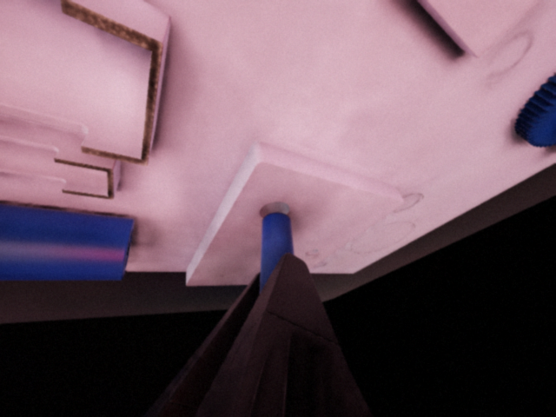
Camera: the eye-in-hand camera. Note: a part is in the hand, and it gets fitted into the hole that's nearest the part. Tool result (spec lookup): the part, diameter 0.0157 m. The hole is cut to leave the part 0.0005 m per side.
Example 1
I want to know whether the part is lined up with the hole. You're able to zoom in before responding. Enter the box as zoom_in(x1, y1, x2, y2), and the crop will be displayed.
zoom_in(230, 180, 330, 280)
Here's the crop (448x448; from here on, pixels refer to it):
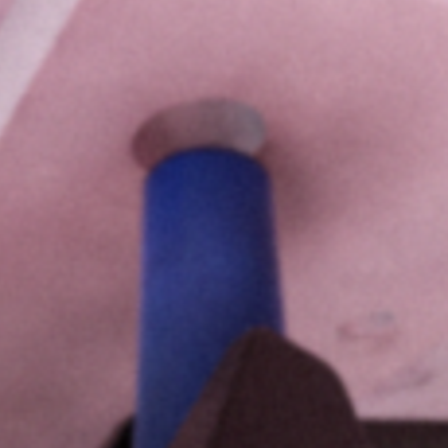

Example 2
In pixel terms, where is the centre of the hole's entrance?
(198, 141)

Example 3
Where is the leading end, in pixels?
(208, 188)

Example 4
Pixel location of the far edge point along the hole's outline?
(206, 176)

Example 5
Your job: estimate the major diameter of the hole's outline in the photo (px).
136 px

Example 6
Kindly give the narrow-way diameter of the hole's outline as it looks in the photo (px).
76 px

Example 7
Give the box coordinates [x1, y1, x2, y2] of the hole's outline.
[131, 99, 265, 179]

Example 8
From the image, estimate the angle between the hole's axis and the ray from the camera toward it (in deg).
56 degrees

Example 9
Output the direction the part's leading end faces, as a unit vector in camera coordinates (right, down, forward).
[-0.03, -0.70, 0.71]

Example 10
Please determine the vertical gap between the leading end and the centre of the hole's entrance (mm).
7 mm

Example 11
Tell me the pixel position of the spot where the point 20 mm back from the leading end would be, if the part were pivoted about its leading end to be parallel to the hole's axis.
(242, 342)

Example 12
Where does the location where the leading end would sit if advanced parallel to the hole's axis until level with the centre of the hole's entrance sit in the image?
(197, 139)

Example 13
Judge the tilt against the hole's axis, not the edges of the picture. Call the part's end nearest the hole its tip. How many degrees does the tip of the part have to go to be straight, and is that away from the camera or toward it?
11°, toward the camera

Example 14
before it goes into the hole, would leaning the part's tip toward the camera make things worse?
no

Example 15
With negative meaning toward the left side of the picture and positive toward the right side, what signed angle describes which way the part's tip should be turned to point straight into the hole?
-8°

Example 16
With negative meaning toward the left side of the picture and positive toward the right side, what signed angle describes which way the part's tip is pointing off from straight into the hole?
+8°

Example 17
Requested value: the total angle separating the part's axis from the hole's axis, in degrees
14 degrees
